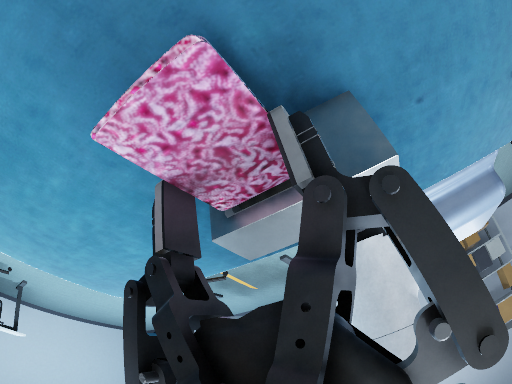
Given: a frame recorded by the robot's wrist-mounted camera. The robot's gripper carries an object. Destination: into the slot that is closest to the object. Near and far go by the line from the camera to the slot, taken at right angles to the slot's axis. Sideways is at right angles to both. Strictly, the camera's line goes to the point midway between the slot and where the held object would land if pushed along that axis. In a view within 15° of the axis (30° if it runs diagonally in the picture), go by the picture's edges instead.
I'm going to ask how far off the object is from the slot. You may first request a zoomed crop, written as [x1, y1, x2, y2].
[40, 40, 330, 330]
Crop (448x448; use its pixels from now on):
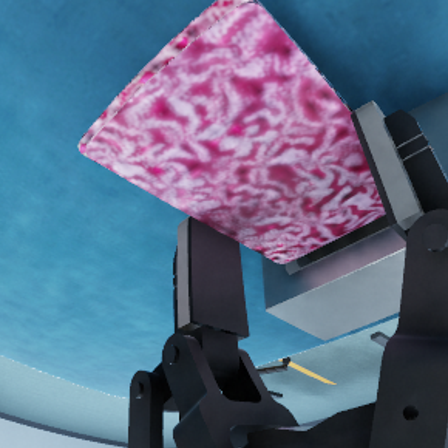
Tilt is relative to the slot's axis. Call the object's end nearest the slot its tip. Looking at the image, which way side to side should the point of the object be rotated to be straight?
Left
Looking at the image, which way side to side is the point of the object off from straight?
Right
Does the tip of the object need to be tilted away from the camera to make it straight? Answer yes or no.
no
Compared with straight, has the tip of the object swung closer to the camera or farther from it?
farther
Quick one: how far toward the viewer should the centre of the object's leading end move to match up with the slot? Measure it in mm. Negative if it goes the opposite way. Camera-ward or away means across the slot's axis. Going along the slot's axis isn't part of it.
-0.2
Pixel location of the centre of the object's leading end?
(344, 227)
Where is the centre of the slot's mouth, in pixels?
(364, 227)
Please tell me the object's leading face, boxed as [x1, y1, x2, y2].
[283, 186, 414, 265]
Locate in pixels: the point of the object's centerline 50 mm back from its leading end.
(253, 157)
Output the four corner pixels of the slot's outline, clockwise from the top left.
(295, 251), (433, 183), (441, 200), (297, 269)
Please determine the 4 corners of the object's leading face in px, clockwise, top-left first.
(283, 252), (408, 186), (414, 200), (285, 265)
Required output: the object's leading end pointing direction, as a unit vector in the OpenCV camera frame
[0.51, 0.37, 0.78]
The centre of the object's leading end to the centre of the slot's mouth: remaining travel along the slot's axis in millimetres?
7.9 mm
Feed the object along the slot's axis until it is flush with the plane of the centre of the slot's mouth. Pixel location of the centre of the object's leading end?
(354, 237)
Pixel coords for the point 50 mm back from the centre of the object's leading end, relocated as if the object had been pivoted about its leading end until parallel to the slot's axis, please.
(258, 142)
